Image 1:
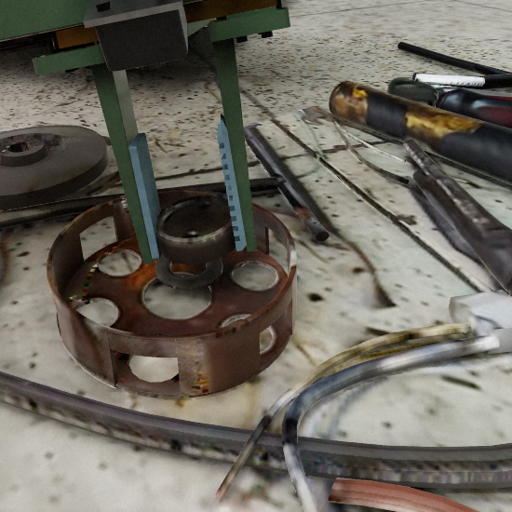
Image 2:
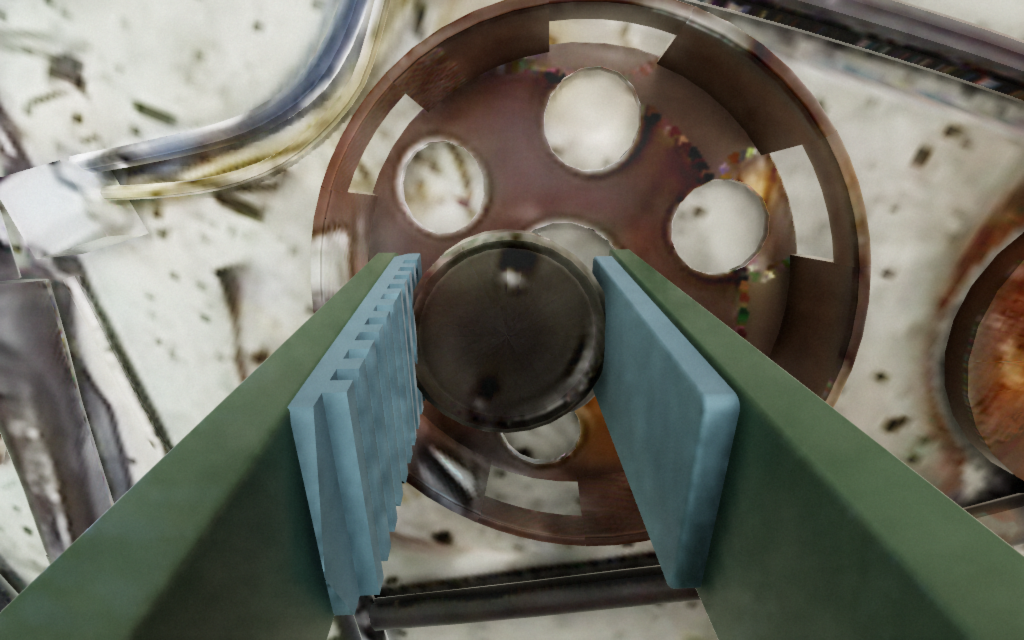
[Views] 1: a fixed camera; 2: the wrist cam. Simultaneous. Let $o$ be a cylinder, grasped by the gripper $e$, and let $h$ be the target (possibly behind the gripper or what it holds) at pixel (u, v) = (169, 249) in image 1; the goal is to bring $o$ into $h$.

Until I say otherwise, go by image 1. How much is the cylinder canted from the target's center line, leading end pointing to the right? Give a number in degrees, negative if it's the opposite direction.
8

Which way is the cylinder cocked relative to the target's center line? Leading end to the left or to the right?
Right

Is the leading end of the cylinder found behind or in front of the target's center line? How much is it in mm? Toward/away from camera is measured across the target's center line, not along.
Behind, 1.9 mm

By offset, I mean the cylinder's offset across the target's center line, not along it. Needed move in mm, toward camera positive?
1.9 mm

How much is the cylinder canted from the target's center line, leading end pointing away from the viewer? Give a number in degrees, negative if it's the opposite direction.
-2
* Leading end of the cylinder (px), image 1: (200, 239)
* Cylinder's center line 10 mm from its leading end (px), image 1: (195, 218)
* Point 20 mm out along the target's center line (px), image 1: (166, 205)
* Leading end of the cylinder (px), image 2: (505, 321)
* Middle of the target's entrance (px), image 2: (574, 303)
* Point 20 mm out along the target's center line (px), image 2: (579, 331)
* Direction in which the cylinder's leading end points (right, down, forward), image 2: [-0.04, -0.25, 0.97]
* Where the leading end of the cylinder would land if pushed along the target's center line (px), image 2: (506, 318)
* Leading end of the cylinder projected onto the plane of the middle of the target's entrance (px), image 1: (200, 245)

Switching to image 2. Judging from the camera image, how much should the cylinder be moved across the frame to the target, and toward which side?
12.2 mm toward the right

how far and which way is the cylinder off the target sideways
12.2 mm left
